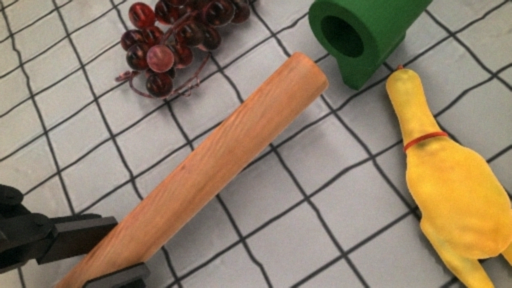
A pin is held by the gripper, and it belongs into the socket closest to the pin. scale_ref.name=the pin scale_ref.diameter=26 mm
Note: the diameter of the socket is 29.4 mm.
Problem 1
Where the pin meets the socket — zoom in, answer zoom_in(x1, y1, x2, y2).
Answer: zoom_in(170, 0, 440, 270)
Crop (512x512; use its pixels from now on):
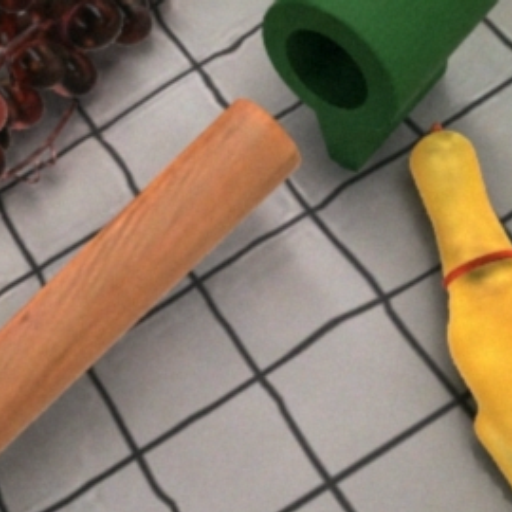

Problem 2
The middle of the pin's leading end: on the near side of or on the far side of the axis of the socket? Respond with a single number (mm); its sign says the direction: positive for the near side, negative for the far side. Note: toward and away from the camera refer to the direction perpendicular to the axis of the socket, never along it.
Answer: 0.1

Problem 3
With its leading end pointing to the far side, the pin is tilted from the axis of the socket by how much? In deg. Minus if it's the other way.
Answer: -9

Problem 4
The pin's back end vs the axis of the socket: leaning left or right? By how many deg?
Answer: left, 3°

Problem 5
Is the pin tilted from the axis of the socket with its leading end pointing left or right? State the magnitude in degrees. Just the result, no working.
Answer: right, 3°
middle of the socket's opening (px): [325, 70]
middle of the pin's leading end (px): [270, 130]
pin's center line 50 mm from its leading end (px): [144, 252]
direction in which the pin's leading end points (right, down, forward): [0.72, -0.69, -0.02]
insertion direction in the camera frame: [0.67, -0.73, 0.13]
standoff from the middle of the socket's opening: 24.6 mm
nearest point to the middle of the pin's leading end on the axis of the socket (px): [270, 130]
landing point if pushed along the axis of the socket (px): [325, 70]
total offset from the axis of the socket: 0.1 mm
